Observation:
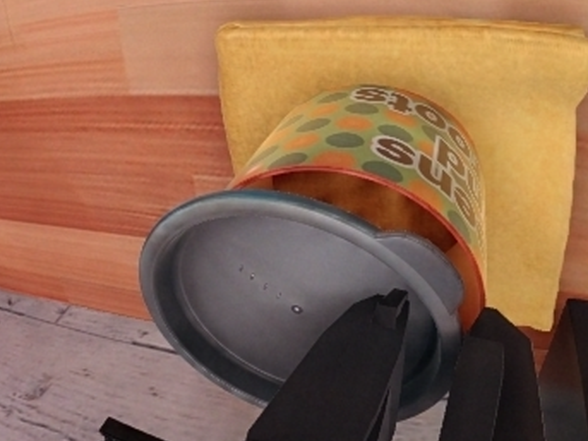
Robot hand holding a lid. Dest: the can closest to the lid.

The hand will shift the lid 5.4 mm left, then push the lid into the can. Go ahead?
No. That move goes the wrong way. Tilt the lid's back end 6° toward the camera, pivoting on its leading end. Move the lid 5.4 mm right. Then slide it straight in.
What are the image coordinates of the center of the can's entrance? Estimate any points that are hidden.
(331, 303)
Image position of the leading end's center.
(299, 312)
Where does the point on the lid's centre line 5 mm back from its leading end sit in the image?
(292, 331)
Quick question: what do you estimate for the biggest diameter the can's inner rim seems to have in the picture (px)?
290 px
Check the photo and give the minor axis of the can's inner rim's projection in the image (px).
216 px
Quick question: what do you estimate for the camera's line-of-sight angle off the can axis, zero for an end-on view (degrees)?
44°
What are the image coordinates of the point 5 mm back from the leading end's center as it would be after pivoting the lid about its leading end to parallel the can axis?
(292, 329)
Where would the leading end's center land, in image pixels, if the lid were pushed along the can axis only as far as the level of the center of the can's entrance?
(307, 294)
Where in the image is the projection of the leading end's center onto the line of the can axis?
(325, 322)
